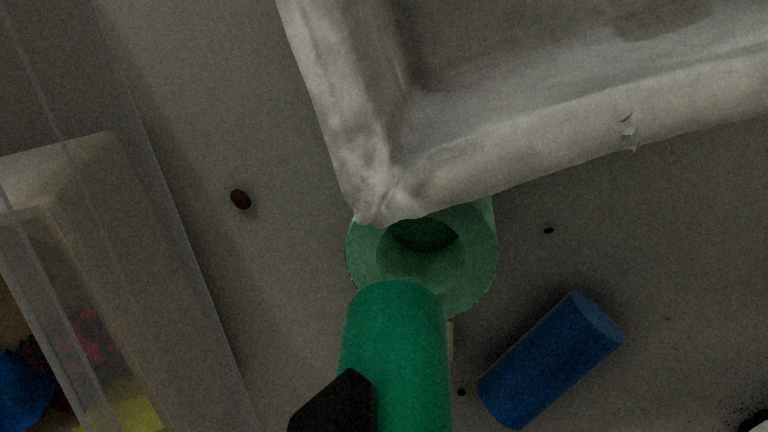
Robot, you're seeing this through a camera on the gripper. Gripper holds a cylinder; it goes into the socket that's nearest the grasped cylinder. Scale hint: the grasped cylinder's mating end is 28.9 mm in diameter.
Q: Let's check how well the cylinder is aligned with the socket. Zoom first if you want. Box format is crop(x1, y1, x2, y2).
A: crop(190, 72, 550, 432)
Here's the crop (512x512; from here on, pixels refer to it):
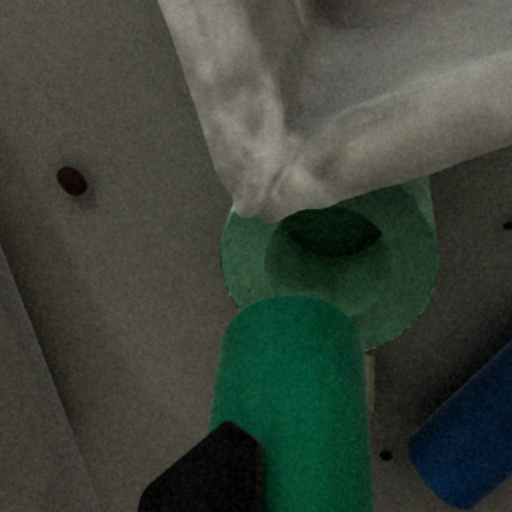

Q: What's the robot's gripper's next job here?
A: Swing the cylinder's back end 5 degrees to the left and 7 degrees toward the viewer, pivoting on its leading end. Move the cylinder 4.9 mm to the right and 2.6 mm toward the viewer. Then push it straight in.

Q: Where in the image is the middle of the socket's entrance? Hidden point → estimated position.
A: (327, 264)

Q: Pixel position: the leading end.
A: (292, 351)

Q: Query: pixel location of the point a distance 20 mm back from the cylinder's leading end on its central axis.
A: (289, 424)

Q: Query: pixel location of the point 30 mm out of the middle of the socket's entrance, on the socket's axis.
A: (319, 332)

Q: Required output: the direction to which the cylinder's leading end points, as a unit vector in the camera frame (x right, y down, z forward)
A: [0.04, -0.51, 0.86]

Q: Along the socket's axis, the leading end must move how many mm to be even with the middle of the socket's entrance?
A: 34.4 mm

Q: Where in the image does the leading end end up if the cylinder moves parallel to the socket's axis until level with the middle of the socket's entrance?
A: (305, 270)

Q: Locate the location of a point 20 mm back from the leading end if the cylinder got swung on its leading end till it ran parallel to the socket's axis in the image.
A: (282, 413)
